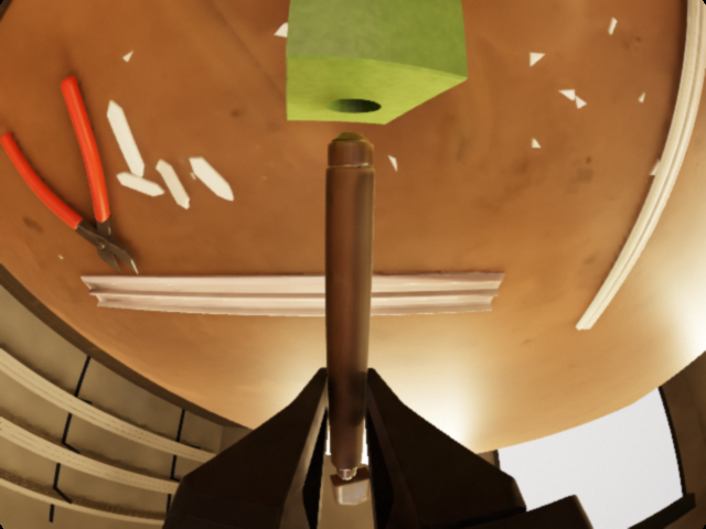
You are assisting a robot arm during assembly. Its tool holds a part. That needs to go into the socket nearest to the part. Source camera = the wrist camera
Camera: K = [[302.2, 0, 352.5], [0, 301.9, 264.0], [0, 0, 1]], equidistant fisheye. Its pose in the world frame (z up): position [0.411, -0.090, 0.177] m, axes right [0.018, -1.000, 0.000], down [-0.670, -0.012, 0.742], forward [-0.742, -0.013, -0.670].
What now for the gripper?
Shift the part 5 mm toward the viewer. Then guide it straight in.
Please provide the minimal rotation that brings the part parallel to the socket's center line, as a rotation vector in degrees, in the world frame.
[0, 1, 0]
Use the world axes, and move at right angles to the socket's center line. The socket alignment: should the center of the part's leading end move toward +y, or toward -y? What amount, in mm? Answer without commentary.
0 mm
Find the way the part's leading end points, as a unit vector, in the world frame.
[0.85, 0.00, -0.53]
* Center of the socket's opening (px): (352, 106)
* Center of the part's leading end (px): (350, 133)
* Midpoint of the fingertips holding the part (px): (347, 379)
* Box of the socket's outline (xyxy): [324, 98, 381, 113]
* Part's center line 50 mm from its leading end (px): (348, 298)
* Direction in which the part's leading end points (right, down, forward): [0.02, -0.96, -0.28]
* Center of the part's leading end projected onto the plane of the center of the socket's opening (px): (351, 110)
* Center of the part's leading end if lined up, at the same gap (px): (352, 130)
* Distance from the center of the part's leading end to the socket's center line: 5 mm
